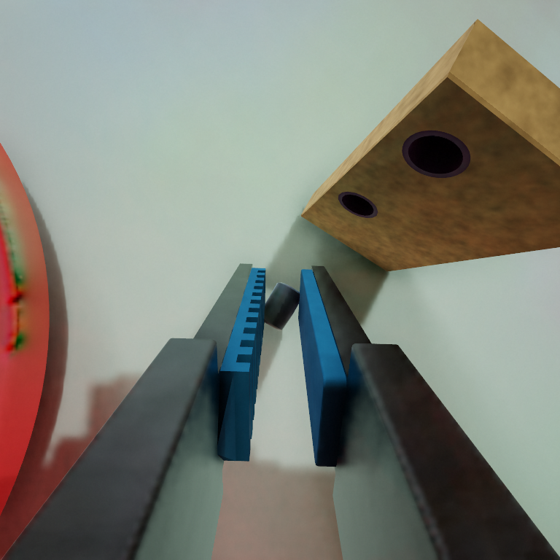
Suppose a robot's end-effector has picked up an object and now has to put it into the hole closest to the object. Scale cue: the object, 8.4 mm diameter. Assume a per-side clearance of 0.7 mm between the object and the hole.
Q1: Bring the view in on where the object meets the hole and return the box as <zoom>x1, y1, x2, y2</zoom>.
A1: <zoom>220, 140, 430, 350</zoom>
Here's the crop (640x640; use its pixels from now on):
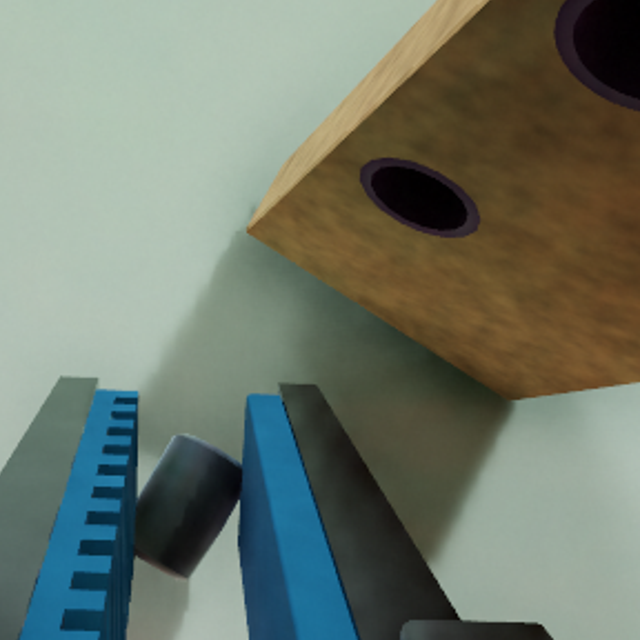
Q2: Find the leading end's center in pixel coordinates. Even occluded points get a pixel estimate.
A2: (215, 452)
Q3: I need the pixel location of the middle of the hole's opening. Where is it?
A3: (418, 199)
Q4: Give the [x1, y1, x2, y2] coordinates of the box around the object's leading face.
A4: [176, 429, 253, 474]
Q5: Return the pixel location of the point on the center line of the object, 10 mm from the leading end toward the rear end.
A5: (162, 542)
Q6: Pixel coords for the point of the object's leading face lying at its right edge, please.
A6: (253, 474)
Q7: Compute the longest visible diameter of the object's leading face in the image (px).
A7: 89
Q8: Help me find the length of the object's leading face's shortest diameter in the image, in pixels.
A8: 12
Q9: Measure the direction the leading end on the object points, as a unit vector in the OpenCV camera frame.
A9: [0.50, -0.85, 0.14]
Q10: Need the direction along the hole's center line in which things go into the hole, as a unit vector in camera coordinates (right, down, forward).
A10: [0.49, -0.86, 0.14]
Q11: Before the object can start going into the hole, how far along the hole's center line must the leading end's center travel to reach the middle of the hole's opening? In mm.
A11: 29.6 mm
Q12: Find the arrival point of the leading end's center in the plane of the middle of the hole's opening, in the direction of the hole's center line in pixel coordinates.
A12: (356, 198)
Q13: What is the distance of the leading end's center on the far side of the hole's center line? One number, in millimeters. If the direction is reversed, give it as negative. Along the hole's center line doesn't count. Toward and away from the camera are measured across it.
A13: 5.9
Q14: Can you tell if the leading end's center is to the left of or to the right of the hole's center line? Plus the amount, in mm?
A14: 5.3 mm left
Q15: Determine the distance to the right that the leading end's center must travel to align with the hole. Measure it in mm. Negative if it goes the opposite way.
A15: 5.3
